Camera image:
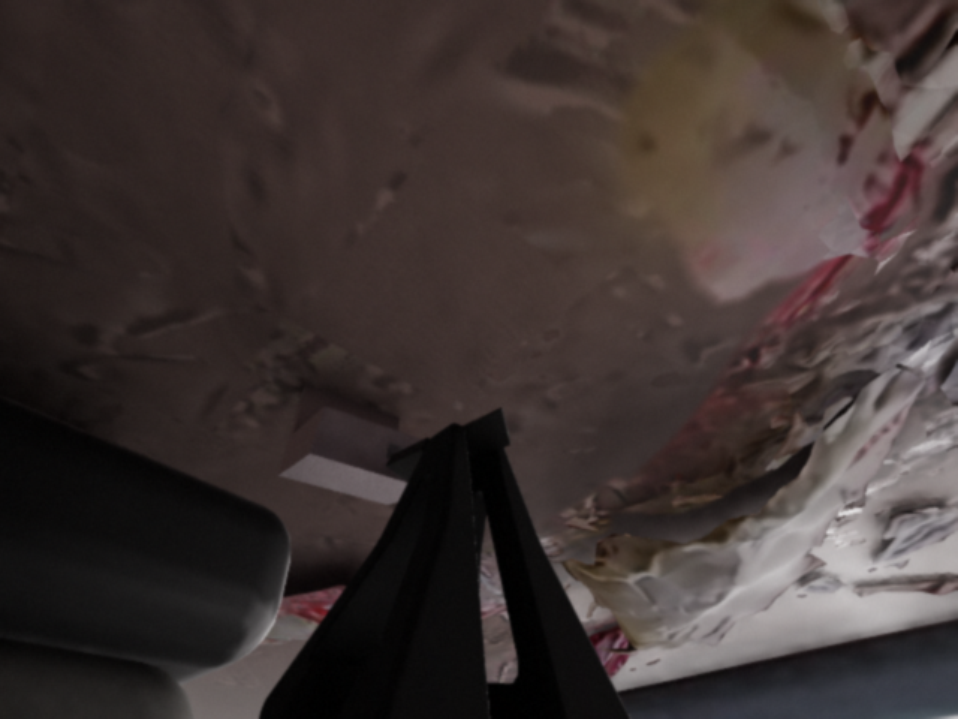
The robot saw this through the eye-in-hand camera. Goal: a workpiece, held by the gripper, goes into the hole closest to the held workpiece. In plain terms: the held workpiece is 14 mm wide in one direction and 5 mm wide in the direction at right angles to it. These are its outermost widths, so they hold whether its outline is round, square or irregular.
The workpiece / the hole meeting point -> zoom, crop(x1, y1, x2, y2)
crop(310, 390, 460, 540)
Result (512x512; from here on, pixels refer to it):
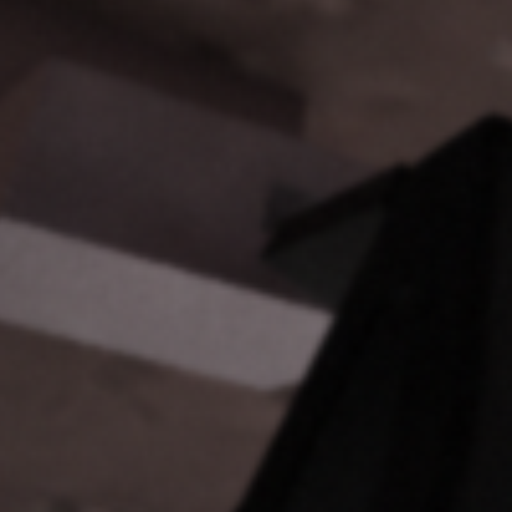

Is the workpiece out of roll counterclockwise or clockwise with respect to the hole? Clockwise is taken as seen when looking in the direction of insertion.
Clockwise

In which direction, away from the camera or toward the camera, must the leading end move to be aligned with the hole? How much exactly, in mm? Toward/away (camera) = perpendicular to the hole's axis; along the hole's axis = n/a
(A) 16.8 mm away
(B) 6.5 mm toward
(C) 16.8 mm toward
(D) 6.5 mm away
D

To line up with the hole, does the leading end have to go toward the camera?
No

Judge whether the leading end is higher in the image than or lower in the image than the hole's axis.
Lower

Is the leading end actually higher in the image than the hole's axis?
No

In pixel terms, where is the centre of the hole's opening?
[325, 224]

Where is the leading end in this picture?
[317, 276]

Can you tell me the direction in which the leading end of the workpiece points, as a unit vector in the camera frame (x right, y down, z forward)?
[-0.55, 0.36, 0.76]

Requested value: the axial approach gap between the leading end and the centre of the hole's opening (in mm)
6.4

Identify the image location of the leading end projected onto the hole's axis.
[351, 213]

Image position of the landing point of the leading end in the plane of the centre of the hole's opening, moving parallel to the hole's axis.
[292, 286]

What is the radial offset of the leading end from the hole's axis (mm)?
8.2
